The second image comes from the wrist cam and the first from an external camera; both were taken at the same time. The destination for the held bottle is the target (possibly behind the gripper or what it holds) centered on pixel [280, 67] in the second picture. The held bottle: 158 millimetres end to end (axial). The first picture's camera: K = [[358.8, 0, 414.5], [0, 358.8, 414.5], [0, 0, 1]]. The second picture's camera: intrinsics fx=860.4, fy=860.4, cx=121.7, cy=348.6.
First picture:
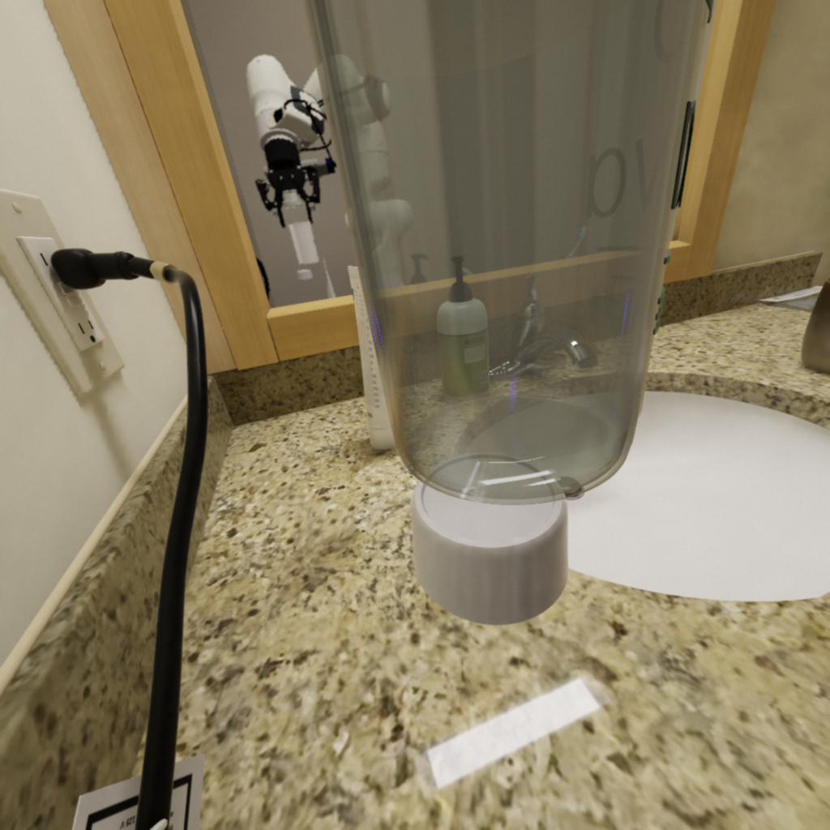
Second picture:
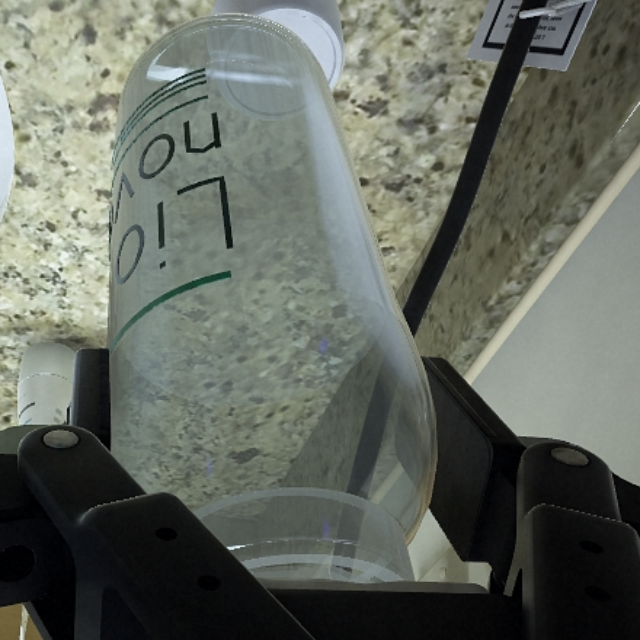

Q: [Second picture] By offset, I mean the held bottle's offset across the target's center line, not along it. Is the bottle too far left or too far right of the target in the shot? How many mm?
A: Left, 17 mm
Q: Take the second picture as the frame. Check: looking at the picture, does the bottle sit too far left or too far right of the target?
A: Too far left
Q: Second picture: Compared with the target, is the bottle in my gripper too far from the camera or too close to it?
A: It's too far from the camera.
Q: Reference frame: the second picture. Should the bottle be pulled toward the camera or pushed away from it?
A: pulled
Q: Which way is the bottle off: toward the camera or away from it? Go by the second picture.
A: Away from the camera, 6 mm.
